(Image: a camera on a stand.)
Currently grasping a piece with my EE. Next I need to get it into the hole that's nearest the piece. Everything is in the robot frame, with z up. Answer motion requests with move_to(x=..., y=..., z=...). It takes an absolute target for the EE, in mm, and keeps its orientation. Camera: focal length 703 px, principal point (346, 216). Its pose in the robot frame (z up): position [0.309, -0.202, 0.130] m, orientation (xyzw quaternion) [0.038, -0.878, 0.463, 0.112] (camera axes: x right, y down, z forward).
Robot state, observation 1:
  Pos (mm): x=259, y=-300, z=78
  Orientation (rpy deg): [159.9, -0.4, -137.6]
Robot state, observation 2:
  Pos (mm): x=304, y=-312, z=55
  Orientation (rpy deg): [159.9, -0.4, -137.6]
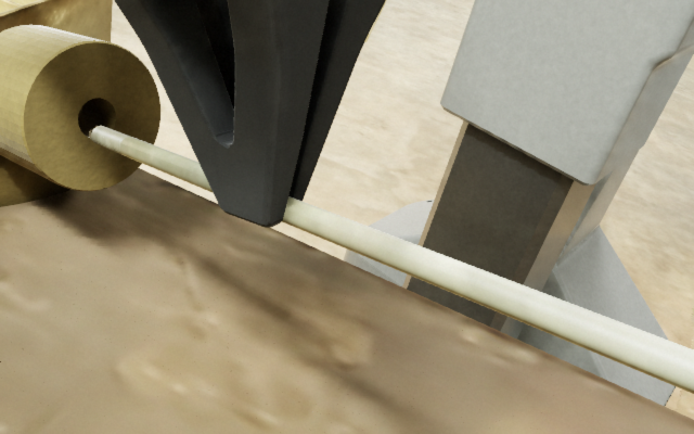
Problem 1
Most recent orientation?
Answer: [159.9, -0.4, -137.6]
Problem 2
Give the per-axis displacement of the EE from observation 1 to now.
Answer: x=45, y=-12, z=-23
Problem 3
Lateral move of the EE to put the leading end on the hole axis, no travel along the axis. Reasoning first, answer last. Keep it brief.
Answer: Now at x=304, y=-312, z=55
Move by x=-2, y=-3, z=2
x: 304 - 2 = 302
y: -312 - 3 = -315
z: 55 + 2 = 57
Answer: move_to(x=302, y=-315, z=57)
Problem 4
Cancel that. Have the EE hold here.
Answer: move_to(x=304, y=-312, z=55)
